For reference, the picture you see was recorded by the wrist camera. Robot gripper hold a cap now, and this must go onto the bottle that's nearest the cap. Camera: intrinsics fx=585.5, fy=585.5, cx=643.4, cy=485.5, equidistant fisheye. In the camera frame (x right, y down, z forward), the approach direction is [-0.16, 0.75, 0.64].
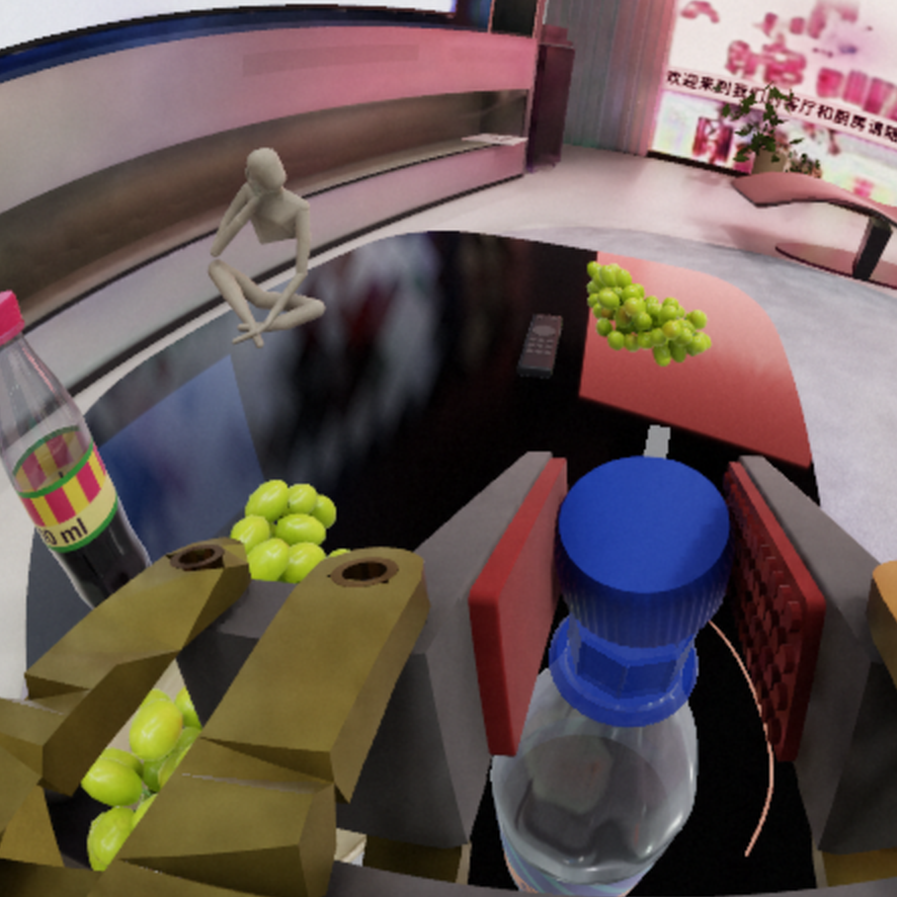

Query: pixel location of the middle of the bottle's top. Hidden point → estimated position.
(636, 612)
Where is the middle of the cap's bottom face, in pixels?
(643, 572)
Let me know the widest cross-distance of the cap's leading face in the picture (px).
168 px
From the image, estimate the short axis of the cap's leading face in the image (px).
142 px
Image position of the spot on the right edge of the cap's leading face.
(726, 586)
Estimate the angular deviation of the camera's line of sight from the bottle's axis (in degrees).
38°
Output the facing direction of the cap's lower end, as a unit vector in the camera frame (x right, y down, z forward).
[-0.01, 0.65, 0.76]
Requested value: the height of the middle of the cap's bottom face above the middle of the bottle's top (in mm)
10.0 mm
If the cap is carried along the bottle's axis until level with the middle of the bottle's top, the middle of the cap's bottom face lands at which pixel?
(635, 605)
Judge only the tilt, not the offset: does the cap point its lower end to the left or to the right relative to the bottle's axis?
right
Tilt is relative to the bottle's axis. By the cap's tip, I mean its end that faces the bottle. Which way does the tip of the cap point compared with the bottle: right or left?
Right
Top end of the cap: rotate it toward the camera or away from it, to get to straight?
Away
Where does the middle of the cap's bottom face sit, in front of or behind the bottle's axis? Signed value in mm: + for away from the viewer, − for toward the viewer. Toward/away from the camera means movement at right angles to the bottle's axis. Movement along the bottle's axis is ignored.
+1.7
